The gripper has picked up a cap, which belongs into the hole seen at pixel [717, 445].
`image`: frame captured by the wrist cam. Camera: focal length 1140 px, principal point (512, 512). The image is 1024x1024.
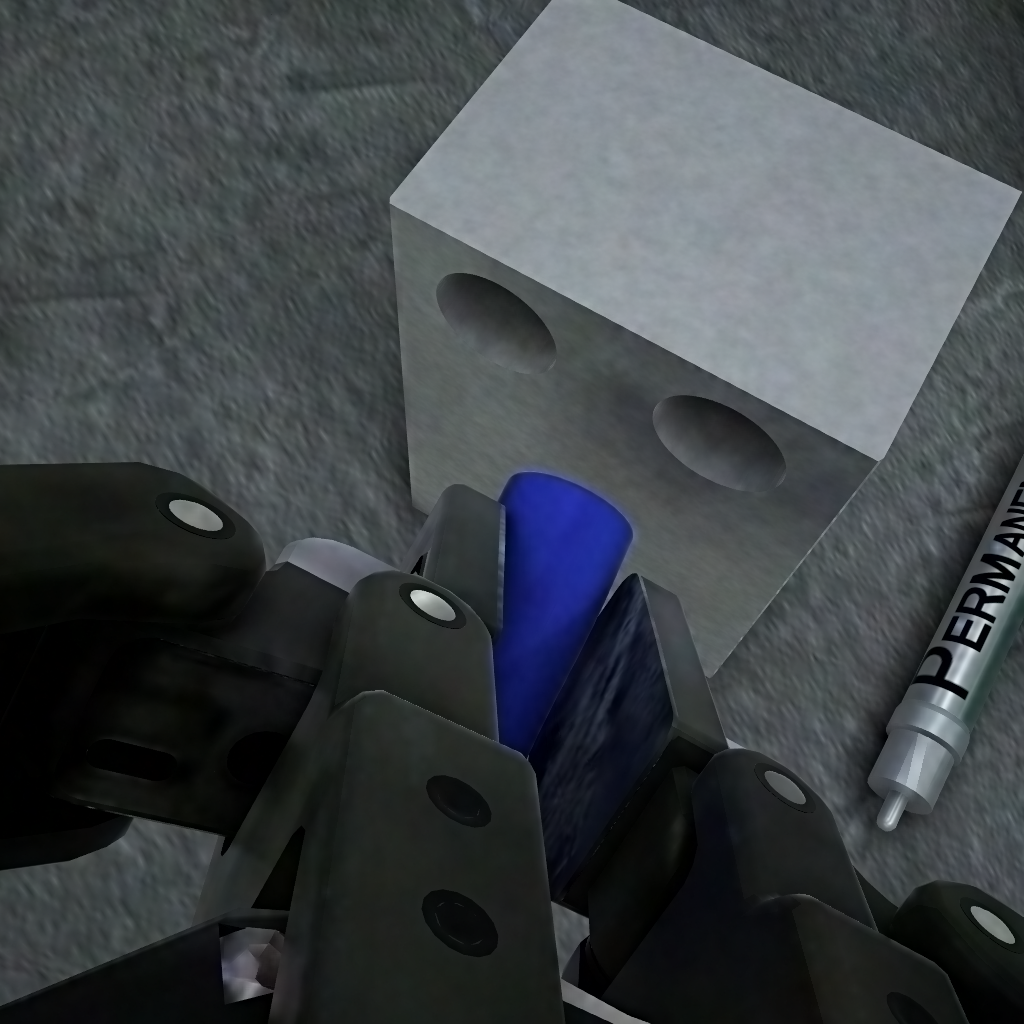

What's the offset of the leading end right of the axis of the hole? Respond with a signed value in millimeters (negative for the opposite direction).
-11.2
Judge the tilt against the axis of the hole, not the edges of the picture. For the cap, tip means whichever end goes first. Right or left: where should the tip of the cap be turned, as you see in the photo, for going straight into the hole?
right
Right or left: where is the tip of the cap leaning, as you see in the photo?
left
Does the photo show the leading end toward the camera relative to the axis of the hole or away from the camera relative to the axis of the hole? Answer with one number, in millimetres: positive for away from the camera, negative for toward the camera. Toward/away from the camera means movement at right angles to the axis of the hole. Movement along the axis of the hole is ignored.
2.6
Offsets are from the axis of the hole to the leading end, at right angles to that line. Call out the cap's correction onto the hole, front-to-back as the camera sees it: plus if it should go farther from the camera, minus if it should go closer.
-2.6 mm
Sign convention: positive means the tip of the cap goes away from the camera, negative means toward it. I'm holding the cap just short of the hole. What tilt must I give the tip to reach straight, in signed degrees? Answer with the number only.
4
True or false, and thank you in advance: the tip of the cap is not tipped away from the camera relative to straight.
True
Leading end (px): (572, 505)
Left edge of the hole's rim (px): (654, 407)
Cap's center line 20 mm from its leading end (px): (500, 652)
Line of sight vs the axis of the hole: 60°
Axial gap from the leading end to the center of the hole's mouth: 16.0 mm
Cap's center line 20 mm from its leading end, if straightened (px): (485, 641)
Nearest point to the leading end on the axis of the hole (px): (657, 547)
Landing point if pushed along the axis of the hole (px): (634, 407)
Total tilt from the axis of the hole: 7°
